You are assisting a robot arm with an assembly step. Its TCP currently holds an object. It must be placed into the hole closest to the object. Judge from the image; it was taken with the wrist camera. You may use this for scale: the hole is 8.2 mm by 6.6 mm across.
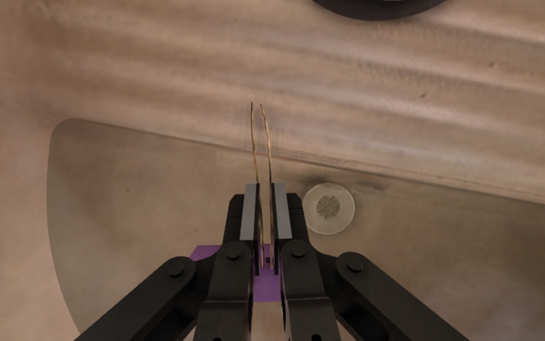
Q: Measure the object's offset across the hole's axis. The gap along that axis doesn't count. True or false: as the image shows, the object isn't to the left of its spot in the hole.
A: False

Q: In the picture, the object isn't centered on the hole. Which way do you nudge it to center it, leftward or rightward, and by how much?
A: Rightward, 3 mm

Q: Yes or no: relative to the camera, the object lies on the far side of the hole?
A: No

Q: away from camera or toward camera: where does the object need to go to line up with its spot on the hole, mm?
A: away from camera, 10 mm
